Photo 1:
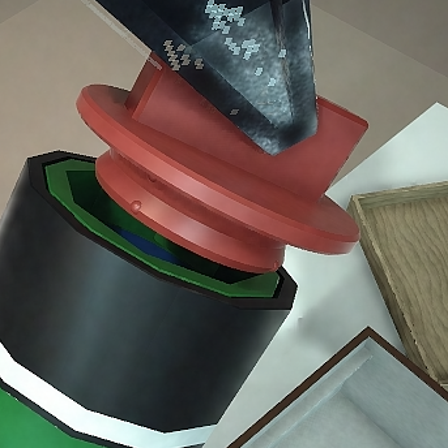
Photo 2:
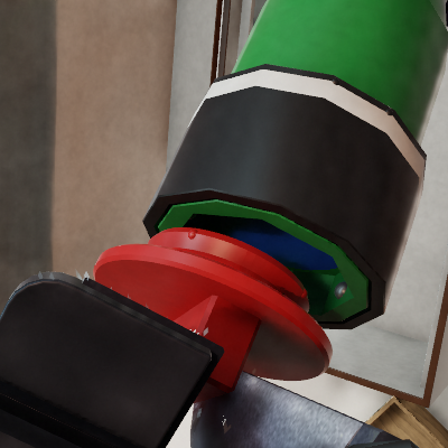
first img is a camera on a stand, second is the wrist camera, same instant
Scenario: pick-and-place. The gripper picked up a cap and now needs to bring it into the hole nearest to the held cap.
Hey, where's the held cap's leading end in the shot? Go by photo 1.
(184, 214)

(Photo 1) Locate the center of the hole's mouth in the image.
(163, 221)

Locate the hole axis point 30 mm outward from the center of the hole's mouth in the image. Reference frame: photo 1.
(234, 89)

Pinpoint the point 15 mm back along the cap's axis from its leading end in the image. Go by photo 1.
(223, 148)

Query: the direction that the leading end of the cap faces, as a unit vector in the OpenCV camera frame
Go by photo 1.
[-0.42, 0.84, 0.35]

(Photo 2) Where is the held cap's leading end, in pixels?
(229, 273)

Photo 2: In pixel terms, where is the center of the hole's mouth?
(260, 267)

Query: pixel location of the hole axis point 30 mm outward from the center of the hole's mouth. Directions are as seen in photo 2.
(215, 380)

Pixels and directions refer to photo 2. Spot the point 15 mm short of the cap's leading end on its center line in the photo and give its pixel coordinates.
(205, 329)

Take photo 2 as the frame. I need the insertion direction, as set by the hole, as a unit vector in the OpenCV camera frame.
[0.36, -0.84, 0.40]

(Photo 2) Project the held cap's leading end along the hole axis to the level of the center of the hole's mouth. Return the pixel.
(236, 256)

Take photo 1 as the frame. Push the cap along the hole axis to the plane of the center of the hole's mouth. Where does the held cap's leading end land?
(173, 235)

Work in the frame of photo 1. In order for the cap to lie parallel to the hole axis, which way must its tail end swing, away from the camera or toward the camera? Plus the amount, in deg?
toward, 1 deg

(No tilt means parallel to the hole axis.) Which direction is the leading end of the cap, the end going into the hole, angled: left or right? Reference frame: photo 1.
left

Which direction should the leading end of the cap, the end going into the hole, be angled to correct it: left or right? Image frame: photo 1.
right

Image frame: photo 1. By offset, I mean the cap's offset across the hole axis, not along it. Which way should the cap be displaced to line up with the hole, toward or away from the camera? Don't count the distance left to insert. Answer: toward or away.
away

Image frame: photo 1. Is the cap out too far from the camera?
No

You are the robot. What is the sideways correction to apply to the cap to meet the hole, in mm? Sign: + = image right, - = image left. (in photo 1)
-3.2 mm

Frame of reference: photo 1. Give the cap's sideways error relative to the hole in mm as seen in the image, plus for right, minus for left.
+3.2 mm
